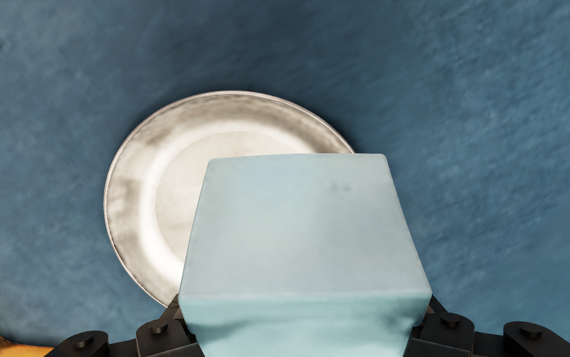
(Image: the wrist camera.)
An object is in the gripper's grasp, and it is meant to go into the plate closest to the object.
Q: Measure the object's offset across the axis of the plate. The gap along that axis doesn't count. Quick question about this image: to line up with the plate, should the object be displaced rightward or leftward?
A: It should be displaced leftward.
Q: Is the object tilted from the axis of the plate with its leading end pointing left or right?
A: Left
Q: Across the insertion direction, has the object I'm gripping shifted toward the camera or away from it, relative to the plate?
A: It has shifted toward the camera.
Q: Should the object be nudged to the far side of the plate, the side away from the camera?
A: Yes
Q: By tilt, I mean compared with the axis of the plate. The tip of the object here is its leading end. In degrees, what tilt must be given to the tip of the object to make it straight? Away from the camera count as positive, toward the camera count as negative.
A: +15°
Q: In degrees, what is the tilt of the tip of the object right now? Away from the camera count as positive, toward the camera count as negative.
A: -15°
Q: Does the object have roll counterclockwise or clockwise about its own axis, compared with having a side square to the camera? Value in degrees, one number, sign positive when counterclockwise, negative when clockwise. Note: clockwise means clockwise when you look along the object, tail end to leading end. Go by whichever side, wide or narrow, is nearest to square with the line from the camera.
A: -2
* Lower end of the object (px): (299, 213)
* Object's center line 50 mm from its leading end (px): (305, 310)
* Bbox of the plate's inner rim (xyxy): [107, 95, 372, 329]
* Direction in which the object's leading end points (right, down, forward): [-0.02, -0.63, 0.78]
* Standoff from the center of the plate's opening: 12 mm
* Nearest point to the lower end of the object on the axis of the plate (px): (236, 240)
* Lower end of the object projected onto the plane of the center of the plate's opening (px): (299, 202)
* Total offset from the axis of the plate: 33 mm
